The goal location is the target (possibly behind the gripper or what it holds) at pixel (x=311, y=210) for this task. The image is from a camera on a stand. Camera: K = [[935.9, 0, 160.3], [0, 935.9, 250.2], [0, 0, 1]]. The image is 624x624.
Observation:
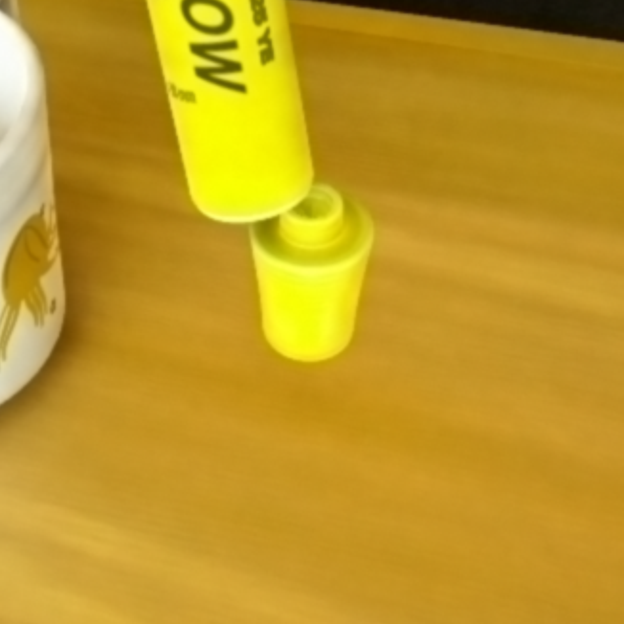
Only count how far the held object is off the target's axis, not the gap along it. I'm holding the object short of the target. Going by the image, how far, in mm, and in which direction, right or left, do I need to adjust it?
9 mm, right
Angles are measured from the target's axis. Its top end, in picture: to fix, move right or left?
right
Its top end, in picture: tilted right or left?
left
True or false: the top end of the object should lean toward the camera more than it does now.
True
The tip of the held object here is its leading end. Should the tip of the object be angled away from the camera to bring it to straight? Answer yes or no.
yes
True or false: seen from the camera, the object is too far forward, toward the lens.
False
